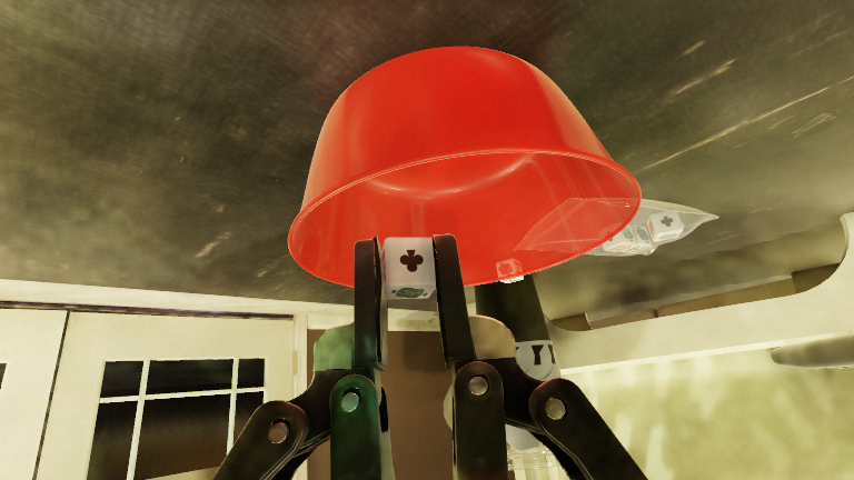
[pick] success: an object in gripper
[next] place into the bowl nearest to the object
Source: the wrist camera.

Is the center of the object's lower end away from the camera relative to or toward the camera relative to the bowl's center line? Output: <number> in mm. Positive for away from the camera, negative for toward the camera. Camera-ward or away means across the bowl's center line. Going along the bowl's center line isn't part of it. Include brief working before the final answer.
Leading end at [406, 245], bowl at [461, 244]
Gap along the axis ≈ 2.3 mm
Pushed straight in, it lands at [405, 239]
Its miss has a component of 12.3 px toward the camera
Scale that way ≈ 1.02 px/mm
Offset = 12.3 / 1.02 = 12.1 mm
Answer: -12.1

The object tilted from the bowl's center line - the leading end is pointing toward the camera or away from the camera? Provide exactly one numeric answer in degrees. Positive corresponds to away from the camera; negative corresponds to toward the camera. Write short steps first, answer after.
Leading end at [406, 245]
10 mm back along its center line: [408, 274]
If it were straight, that would be at [409, 275]
The difference has a component of 0.2 px toward the camera
At about 0.92 px/mm, that's 0.2 / 0.92 = 0.2 mm
Its back end leans asin(0.2 / 10) = 1° that way, so its leading end points away from the camera
Answer: 1

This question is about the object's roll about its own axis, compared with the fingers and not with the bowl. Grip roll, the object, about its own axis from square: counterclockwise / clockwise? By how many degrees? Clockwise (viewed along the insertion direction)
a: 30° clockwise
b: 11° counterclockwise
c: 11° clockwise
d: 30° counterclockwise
c

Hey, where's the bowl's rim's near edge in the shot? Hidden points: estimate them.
[466, 155]

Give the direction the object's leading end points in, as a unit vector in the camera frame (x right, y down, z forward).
[-0.08, -0.92, 0.38]

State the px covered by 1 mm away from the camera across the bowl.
1.0
